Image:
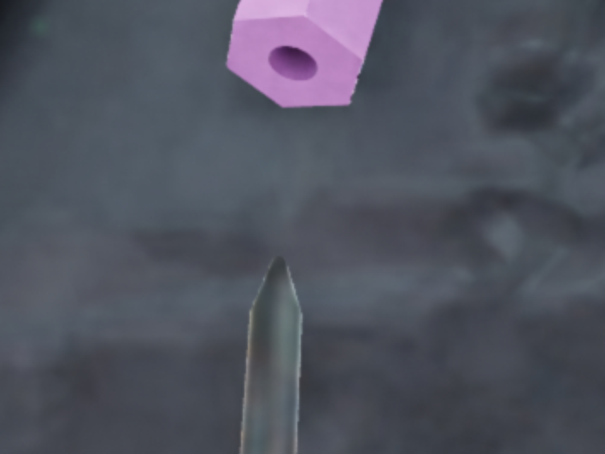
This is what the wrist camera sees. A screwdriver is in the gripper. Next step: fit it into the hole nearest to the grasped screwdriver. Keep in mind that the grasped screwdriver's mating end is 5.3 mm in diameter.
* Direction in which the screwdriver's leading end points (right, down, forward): [0.04, -0.80, 0.61]
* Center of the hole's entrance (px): (292, 63)

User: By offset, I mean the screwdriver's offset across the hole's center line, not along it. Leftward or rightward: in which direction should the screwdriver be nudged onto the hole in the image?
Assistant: Leftward

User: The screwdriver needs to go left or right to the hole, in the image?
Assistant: Left
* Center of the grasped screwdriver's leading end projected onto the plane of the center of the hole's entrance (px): (343, 56)
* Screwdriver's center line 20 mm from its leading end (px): (269, 425)

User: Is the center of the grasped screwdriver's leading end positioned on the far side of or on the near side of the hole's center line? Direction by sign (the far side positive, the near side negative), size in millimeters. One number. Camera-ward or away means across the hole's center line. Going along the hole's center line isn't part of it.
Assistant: -4
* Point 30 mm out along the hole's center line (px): (221, 270)
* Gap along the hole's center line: 29 mm
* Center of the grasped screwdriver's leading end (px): (278, 260)
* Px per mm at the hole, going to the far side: 5.1

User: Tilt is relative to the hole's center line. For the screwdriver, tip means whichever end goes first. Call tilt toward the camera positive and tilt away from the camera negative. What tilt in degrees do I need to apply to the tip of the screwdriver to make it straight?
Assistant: +9°
